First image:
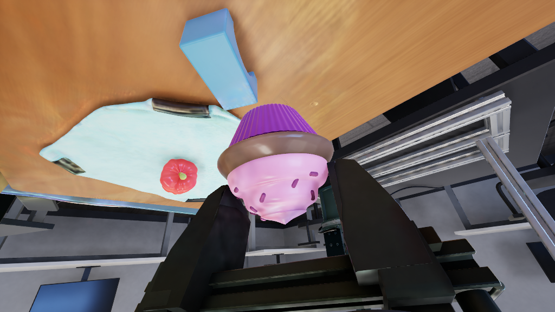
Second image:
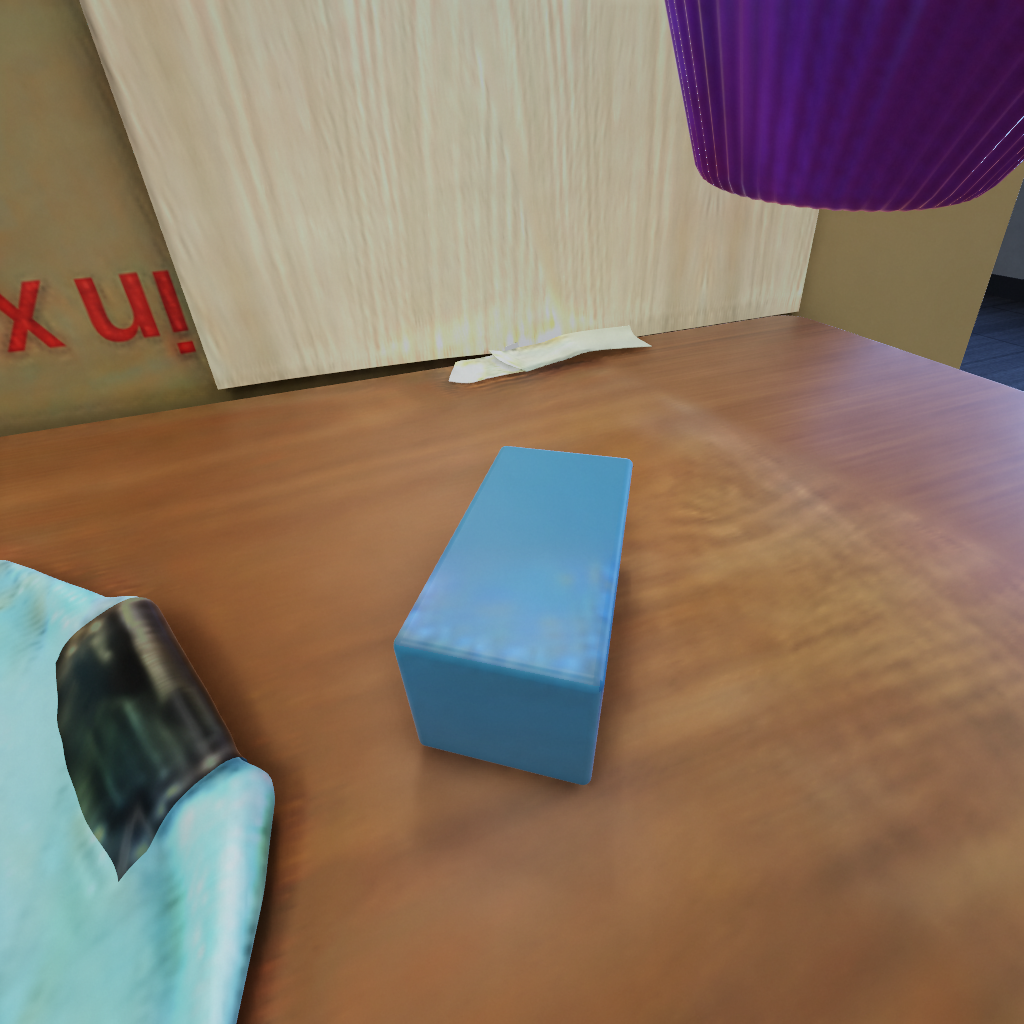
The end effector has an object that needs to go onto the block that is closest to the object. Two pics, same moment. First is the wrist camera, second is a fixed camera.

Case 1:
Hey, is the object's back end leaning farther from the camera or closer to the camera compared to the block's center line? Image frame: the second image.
closer

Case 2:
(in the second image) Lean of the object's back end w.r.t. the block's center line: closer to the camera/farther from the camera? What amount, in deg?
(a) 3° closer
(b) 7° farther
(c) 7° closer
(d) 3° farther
c
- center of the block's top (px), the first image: [224, 79]
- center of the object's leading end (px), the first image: [270, 120]
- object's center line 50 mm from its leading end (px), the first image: [284, 219]
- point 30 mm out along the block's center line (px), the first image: [222, 111]
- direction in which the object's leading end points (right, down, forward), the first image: [-0.14, -0.91, 0.38]
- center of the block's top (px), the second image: [537, 529]
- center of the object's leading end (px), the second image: [828, 182]
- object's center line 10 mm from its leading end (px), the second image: [869, 66]
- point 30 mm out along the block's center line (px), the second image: [538, 369]
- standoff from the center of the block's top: 52 mm
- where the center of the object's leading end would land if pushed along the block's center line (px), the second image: [726, 529]
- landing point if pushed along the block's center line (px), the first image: [265, 58]
